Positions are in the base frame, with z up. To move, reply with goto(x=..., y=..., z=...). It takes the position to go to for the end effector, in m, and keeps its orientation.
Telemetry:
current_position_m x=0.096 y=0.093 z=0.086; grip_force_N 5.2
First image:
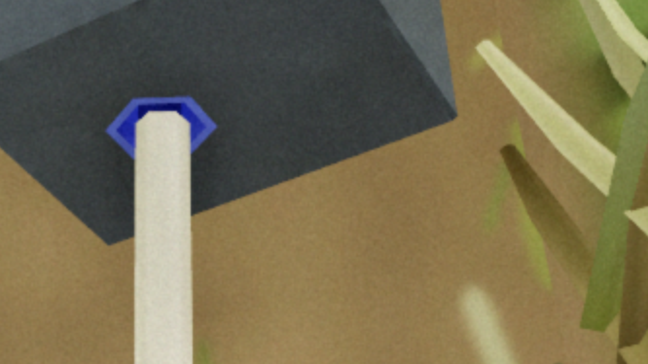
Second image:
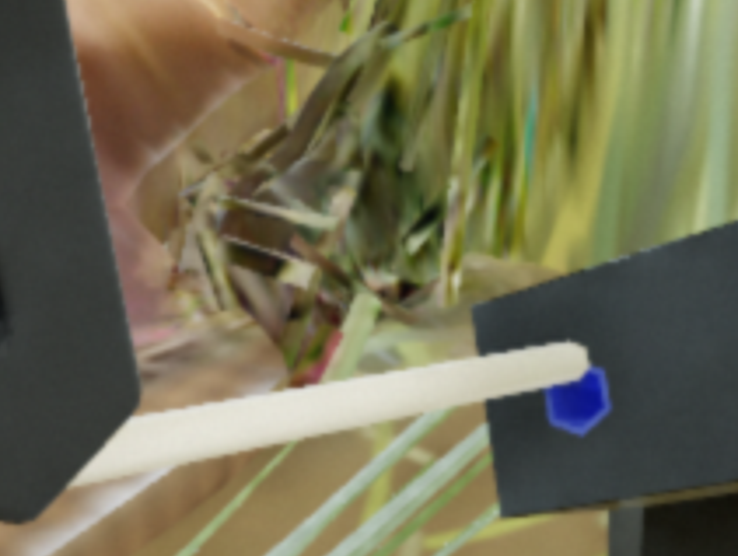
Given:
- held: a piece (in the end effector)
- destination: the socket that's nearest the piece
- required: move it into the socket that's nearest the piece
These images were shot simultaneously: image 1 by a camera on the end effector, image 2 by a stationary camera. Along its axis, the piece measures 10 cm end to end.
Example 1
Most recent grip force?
5.2 N
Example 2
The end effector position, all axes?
x=0.096 y=0.093 z=0.086
